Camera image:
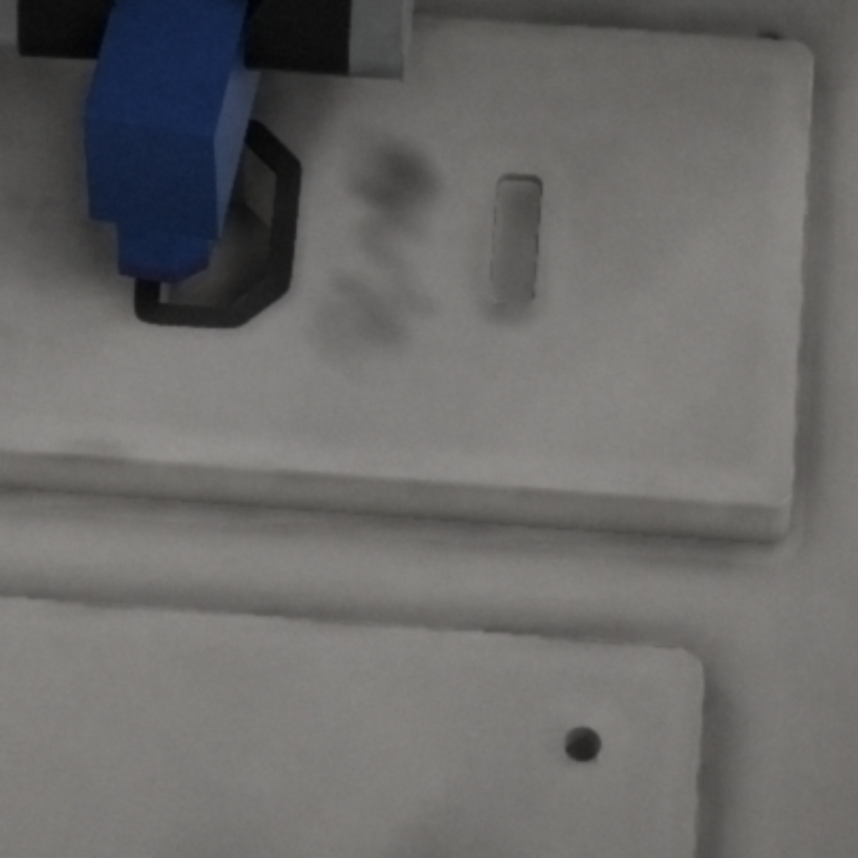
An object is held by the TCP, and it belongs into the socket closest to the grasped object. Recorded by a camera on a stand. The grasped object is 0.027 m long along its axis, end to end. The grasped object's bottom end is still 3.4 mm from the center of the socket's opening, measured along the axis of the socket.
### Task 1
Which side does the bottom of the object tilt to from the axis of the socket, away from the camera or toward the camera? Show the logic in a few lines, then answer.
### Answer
Bottom at [180, 205]
20 mm back along its center line: [175, 78]
If it were straight, that would be at [176, 90]
The difference has a component of 12.4 px away from the camera
At about 9.35 px/mm, that's 12.4 / 9.35 = 1.3 mm
Its upper end leans asin(1.3 / 20) = 4° that way, so its bottom points toward the camera
=> Toward
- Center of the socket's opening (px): [219, 220]
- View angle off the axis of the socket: 31 deg
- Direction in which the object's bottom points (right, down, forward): [0.01, 0.59, 0.81]
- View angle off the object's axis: 35 deg
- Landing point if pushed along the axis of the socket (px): [181, 224]
